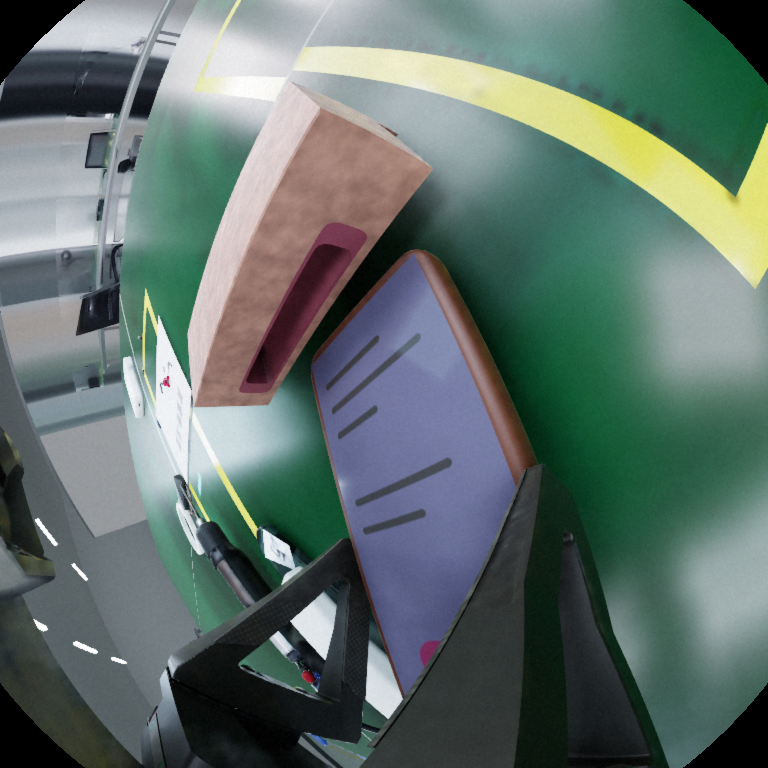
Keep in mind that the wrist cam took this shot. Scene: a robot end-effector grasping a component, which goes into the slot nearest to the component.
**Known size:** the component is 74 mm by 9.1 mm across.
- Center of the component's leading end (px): [360, 309]
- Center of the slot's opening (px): [288, 326]
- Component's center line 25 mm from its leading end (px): [378, 365]
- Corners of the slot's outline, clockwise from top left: [319, 241], [354, 251], [271, 383], [244, 383]
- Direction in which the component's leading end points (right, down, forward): [-0.28, -0.87, 0.41]
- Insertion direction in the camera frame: [-0.37, -0.83, 0.41]
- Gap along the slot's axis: 0.62 cm
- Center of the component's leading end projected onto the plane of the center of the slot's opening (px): [355, 298]
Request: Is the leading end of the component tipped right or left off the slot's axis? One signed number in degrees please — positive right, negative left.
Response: 6
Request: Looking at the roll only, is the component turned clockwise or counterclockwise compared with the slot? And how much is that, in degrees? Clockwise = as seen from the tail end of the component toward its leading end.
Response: 1° clockwise
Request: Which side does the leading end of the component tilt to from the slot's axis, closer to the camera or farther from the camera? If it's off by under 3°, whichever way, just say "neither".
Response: neither
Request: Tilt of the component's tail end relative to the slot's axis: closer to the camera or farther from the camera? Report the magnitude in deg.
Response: 1° farther
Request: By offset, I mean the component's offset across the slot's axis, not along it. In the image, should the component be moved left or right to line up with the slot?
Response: Left
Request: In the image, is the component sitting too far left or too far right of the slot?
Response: Right
